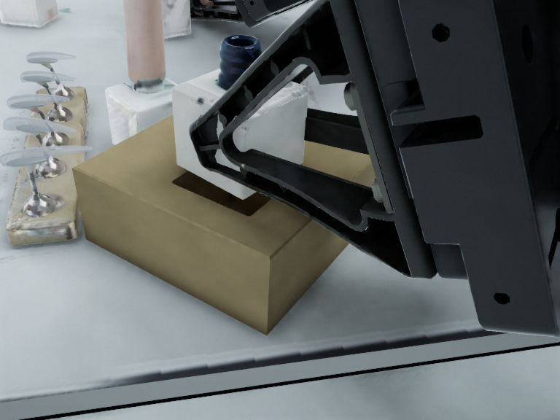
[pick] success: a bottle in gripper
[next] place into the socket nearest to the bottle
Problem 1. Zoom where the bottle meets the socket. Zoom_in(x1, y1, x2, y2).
zoom_in(110, 30, 370, 290)
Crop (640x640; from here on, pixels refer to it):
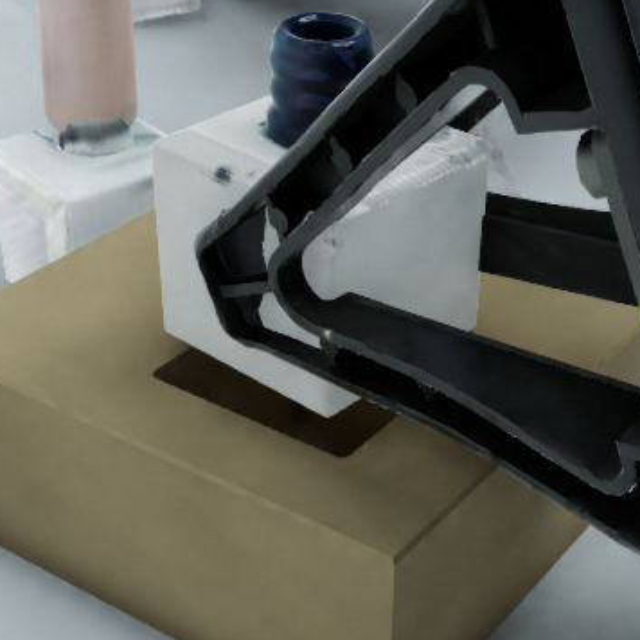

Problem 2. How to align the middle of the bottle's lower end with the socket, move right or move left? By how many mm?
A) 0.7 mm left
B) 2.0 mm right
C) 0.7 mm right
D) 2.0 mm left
A

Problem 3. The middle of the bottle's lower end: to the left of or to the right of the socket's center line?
Right

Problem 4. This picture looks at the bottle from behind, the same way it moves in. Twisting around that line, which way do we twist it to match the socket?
Counterclockwise.

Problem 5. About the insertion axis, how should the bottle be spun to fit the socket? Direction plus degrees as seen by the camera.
CCW 7°
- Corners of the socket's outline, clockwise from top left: (147, 375), (294, 279), (478, 348), (344, 460)
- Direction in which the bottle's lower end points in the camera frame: [-0.04, 0.80, 0.59]
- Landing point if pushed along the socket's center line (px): (321, 351)
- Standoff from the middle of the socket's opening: 3.1 mm

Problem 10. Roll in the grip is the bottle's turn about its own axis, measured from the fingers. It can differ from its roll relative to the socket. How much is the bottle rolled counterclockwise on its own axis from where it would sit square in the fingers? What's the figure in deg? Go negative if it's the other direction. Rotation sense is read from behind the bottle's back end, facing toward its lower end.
-7
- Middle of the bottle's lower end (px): (322, 332)
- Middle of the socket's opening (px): (316, 361)

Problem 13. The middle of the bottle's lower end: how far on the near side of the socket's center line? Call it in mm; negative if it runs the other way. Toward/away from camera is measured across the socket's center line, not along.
-2.4

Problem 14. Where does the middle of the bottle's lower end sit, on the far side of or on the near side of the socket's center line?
Far side
